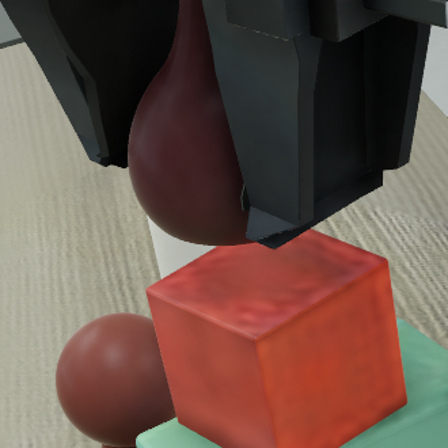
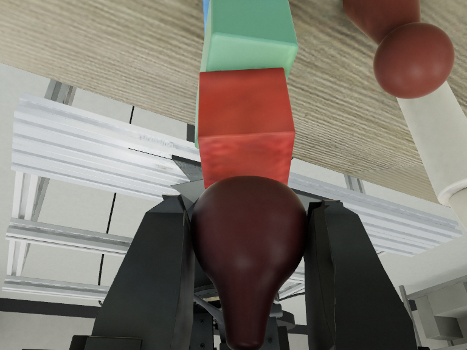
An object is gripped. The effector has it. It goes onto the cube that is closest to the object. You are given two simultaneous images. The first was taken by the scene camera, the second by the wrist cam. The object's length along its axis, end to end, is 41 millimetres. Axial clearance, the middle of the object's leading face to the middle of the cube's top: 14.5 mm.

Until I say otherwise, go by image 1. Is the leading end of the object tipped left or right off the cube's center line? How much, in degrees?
Left, 3.7°
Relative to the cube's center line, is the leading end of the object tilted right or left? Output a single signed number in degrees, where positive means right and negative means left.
-3.7
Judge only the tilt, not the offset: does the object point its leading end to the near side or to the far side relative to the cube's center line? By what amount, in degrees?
Far side, 3.8°
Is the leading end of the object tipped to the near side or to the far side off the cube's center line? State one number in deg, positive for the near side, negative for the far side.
-3.8
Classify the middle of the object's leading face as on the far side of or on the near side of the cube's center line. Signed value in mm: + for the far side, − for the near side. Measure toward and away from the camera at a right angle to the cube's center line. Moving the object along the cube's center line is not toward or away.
-1.3
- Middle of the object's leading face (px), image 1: [237, 200]
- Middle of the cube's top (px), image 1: [262, 270]
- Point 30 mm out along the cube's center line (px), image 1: [232, 107]
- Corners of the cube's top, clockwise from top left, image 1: [139, 285], [272, 211], [394, 255], [250, 339]
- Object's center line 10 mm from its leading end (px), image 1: [231, 145]
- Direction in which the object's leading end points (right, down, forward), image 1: [0.23, 0.78, 0.58]
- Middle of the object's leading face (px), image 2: [249, 201]
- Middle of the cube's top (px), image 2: [246, 165]
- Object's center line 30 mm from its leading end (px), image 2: [246, 305]
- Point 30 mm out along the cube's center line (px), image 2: [253, 253]
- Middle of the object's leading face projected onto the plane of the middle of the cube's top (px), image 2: [247, 161]
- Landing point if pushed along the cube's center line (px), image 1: [252, 276]
